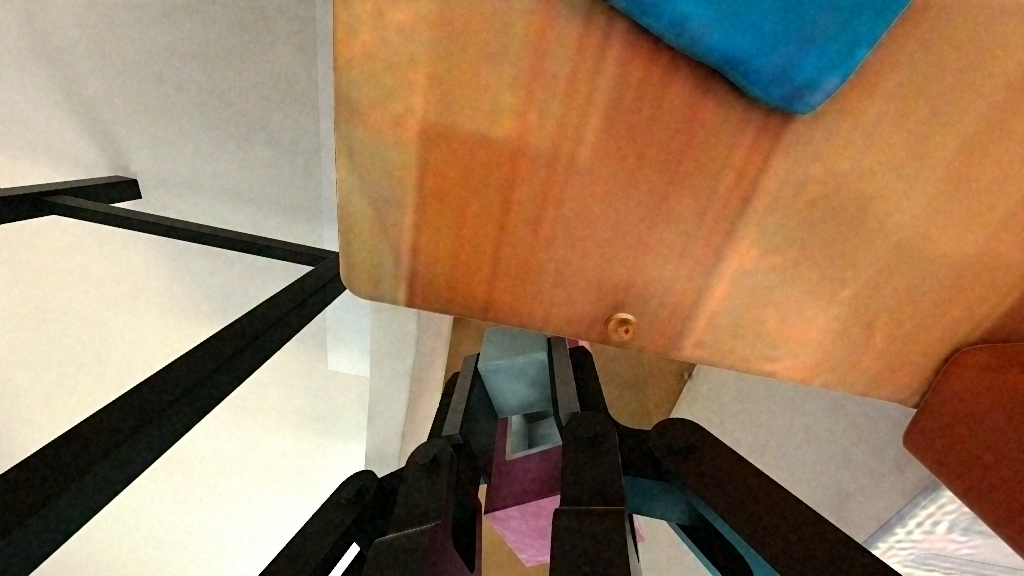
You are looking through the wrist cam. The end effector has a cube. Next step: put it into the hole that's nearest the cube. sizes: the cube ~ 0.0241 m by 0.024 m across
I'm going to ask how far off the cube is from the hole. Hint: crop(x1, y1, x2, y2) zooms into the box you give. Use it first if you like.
crop(470, 300, 650, 480)
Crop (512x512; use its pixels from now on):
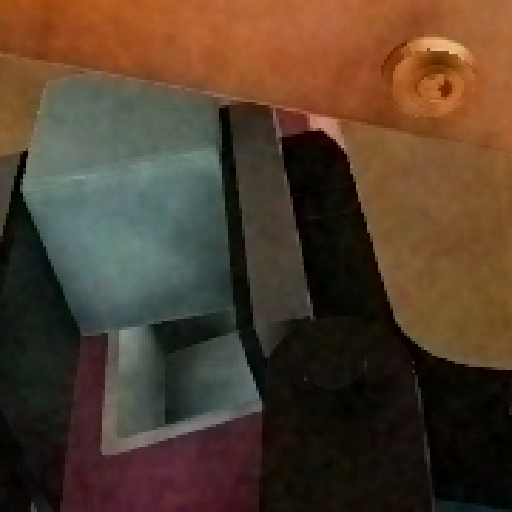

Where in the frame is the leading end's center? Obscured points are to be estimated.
[173, 256]

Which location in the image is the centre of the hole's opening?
[206, 329]

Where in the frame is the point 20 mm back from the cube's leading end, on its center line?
[130, 135]

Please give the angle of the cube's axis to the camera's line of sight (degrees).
50 degrees

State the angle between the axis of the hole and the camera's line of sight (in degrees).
48 degrees

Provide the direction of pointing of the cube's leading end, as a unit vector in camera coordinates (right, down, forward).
[0.29, 0.88, 0.39]

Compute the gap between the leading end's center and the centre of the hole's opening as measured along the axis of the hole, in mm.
7.2 mm

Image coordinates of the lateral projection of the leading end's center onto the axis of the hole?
[183, 290]

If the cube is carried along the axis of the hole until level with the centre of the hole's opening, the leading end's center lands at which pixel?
[195, 293]

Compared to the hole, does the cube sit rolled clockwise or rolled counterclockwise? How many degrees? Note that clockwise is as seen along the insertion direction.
0 degrees

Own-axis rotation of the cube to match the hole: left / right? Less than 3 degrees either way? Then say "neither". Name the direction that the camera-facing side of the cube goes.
neither

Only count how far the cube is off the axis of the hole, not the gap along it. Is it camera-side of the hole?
No.

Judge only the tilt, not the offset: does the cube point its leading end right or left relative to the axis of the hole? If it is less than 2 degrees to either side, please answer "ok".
Left

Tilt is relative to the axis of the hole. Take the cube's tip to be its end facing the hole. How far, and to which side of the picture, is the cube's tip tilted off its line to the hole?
9° to the left

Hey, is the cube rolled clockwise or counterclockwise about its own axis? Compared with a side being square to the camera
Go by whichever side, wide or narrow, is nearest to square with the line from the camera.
Clockwise
